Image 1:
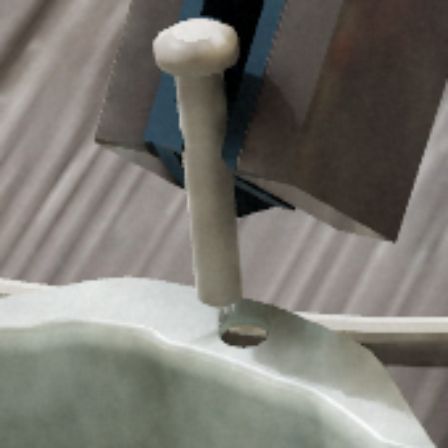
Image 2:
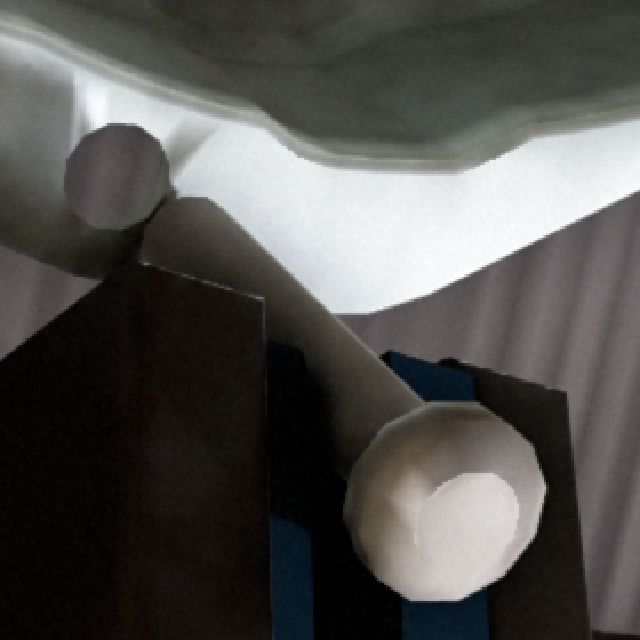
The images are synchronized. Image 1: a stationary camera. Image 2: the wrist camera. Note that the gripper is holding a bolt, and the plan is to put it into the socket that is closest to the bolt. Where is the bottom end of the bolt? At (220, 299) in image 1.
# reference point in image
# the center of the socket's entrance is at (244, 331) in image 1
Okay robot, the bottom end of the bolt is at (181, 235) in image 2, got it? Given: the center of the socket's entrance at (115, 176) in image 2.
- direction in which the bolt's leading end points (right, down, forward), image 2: [-0.37, -0.34, 0.86]
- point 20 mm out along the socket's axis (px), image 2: (284, 311)
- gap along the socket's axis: 1.7 mm
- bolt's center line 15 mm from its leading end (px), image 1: (207, 155)
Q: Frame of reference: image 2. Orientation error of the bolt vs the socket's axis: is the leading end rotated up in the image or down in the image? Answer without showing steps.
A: up
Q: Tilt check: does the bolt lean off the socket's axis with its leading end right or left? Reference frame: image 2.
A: left
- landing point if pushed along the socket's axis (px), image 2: (168, 225)
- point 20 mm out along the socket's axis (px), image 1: (233, 152)
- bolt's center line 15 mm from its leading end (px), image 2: (324, 380)
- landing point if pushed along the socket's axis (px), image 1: (221, 314)
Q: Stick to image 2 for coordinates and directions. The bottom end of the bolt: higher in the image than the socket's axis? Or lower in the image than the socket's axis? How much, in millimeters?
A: 2.4 mm lower
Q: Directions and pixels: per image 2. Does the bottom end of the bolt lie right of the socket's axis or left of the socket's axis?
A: right
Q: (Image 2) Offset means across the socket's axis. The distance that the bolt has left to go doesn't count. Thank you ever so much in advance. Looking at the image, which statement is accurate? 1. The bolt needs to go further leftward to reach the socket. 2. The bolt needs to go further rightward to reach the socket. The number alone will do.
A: 1
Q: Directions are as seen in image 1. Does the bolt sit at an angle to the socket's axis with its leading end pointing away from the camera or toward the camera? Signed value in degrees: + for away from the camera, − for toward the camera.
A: -7
